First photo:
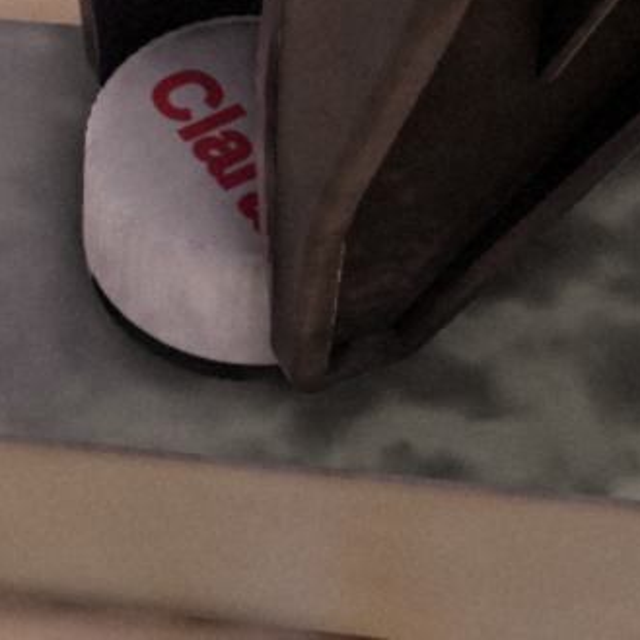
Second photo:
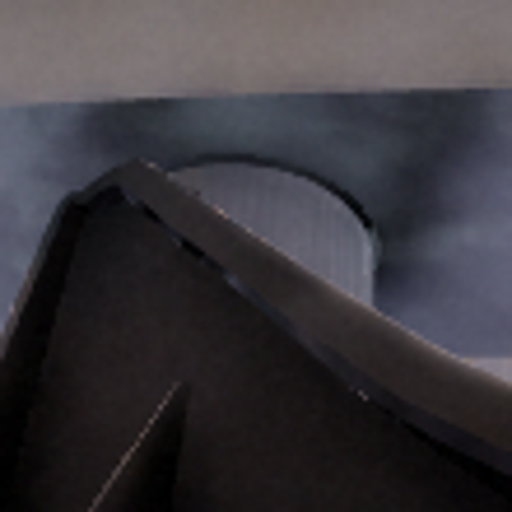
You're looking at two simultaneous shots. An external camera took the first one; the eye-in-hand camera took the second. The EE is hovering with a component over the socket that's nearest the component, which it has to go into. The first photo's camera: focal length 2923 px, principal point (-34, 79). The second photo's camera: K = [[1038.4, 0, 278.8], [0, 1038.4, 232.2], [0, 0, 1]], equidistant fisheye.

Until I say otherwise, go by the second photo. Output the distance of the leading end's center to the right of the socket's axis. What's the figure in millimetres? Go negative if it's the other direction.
-0.3
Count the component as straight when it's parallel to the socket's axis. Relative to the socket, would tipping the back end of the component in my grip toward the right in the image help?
No
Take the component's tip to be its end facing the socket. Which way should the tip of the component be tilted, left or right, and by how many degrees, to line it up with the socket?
Right, 3 degrees
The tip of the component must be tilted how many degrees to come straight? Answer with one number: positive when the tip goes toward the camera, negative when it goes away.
+4°
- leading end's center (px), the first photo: (251, 228)
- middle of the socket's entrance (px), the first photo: (256, 238)
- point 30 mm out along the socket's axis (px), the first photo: (249, 24)
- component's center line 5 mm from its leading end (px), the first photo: (254, 193)
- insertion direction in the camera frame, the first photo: [0.09, 0.64, 0.76]
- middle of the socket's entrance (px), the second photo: (241, 247)
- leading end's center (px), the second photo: (237, 261)
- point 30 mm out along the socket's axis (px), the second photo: (210, 488)
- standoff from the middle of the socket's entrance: 1.8 mm
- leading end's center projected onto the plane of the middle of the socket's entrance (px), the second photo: (238, 248)
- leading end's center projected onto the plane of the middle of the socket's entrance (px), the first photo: (252, 239)
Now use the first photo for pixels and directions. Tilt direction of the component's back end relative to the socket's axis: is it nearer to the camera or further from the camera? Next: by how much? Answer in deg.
2° further
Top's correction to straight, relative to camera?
2° toward the camera.
